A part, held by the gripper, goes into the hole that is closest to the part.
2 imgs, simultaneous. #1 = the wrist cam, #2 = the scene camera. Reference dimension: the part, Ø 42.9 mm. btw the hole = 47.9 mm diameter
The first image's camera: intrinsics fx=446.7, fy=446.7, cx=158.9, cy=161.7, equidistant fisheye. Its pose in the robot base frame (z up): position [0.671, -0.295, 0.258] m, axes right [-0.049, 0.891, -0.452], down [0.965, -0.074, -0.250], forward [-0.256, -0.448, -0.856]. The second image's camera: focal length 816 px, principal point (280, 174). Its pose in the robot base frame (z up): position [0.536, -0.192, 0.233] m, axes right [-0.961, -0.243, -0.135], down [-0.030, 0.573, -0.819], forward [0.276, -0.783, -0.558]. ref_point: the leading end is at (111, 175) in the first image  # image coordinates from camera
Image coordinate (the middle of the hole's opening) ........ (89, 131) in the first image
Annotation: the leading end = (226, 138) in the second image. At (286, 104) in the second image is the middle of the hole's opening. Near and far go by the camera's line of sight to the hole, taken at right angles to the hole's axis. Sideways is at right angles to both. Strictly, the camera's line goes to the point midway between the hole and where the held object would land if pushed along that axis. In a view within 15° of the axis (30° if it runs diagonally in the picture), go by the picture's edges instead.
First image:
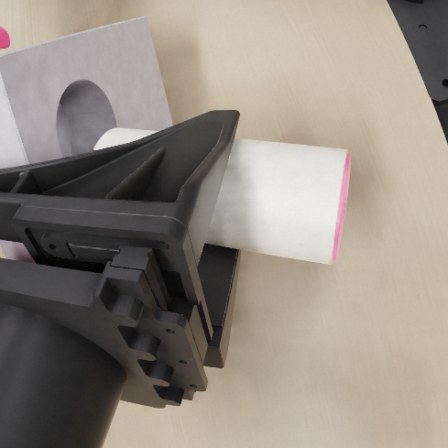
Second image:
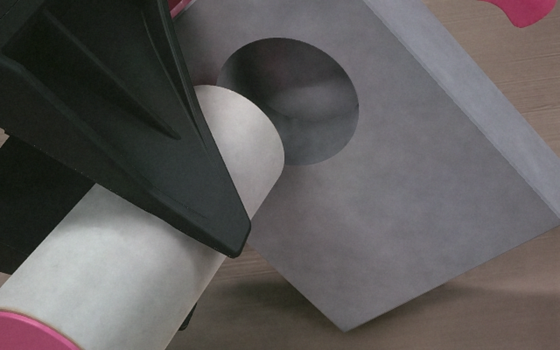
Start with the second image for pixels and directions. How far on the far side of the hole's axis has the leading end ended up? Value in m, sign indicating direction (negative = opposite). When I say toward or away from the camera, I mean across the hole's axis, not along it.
+0.0169
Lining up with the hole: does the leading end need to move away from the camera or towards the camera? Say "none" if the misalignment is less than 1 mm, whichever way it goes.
Towards
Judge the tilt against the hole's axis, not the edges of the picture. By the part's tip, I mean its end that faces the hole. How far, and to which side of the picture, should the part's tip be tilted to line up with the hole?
7° to the left
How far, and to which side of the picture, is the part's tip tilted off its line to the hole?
7° to the right
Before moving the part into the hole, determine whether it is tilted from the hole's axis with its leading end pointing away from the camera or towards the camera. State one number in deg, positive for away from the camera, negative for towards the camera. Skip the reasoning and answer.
-8
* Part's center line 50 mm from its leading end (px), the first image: (217, 190)
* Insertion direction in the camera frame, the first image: [-0.89, 0.07, 0.45]
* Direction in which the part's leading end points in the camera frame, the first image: [-0.89, -0.11, 0.44]
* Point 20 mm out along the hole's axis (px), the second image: (270, 137)
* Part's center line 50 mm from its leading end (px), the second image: (148, 238)
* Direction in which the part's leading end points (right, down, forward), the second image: [0.40, -0.60, 0.69]
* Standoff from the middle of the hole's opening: 0.0086 m
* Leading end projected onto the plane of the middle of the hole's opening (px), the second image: (233, 125)
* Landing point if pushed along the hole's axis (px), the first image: (96, 176)
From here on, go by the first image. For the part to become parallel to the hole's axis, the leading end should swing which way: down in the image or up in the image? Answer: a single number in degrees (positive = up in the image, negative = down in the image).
-10
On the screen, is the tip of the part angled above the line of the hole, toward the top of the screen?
Yes
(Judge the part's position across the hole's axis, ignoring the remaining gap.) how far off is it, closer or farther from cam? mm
farther, 1.3 mm
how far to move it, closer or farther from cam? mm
closer, 1.3 mm
